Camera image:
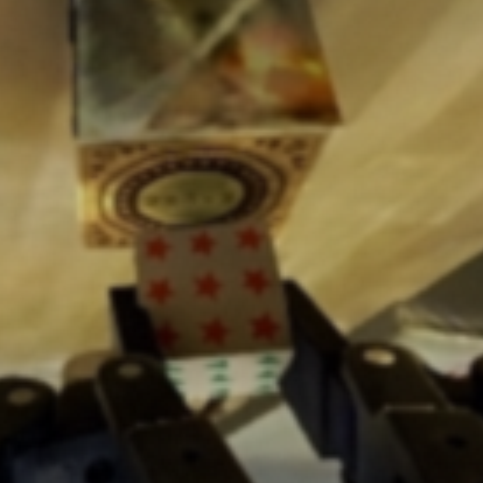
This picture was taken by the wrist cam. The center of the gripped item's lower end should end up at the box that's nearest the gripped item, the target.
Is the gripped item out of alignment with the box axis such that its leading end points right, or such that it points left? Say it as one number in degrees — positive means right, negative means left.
-1

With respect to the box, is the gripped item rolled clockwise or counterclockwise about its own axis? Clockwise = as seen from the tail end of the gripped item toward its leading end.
Counterclockwise

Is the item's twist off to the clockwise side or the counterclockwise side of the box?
counterclockwise

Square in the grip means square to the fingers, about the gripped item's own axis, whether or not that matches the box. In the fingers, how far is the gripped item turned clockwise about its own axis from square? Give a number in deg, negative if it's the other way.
-8

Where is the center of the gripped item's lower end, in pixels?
(200,252)

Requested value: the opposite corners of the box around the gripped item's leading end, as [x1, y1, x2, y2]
[131, 215, 268, 284]

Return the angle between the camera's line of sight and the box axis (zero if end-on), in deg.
62°

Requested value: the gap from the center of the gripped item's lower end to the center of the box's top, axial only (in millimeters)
15.2 mm

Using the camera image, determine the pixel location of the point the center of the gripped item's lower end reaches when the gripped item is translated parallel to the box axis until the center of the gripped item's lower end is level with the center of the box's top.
(192,197)

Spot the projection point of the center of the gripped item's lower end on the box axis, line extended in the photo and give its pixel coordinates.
(197,253)

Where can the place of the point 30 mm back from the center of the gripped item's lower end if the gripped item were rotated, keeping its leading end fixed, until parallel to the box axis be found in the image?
(218,379)
